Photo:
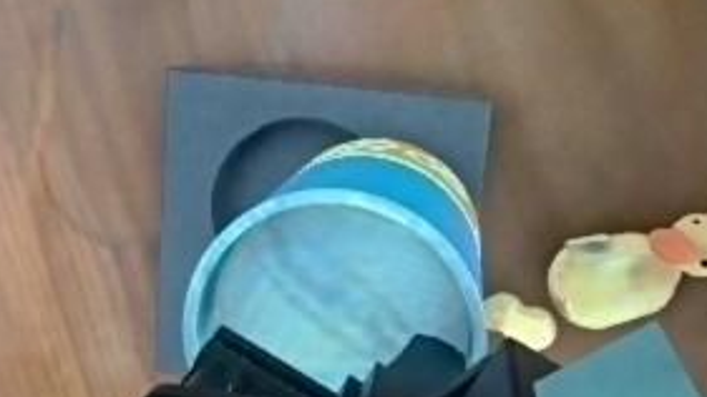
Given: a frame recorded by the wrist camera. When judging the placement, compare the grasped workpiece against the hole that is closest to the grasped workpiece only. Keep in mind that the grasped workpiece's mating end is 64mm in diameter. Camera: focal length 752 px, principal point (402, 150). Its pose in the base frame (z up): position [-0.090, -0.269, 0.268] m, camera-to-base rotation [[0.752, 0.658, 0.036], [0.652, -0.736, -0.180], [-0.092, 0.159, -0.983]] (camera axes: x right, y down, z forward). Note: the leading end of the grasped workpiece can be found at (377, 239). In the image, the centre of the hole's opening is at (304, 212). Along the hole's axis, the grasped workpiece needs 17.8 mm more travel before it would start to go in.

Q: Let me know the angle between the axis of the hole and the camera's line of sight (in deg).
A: 19 degrees
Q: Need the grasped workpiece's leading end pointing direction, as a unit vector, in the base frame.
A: [0.00, 0.00, -1.00]
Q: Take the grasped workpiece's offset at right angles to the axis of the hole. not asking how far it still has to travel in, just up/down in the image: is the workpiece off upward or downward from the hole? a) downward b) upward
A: a
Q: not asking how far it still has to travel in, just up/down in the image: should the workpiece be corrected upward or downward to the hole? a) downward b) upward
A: b
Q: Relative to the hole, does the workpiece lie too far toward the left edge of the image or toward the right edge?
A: It lies too far toward the right edge.
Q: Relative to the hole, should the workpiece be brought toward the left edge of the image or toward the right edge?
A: It should be brought toward the left edge.
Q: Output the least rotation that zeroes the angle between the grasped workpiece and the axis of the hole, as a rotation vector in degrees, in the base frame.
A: [0, 0, 0]
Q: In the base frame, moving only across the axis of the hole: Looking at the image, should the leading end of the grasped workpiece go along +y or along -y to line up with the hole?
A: -y
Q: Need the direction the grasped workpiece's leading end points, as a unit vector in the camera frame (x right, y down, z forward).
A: [0.09, -0.16, 0.98]
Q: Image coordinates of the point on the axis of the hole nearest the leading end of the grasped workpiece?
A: (291, 225)
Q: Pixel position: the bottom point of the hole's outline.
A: (306, 303)
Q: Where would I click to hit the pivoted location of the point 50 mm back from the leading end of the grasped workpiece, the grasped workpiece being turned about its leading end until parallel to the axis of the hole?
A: (352, 294)
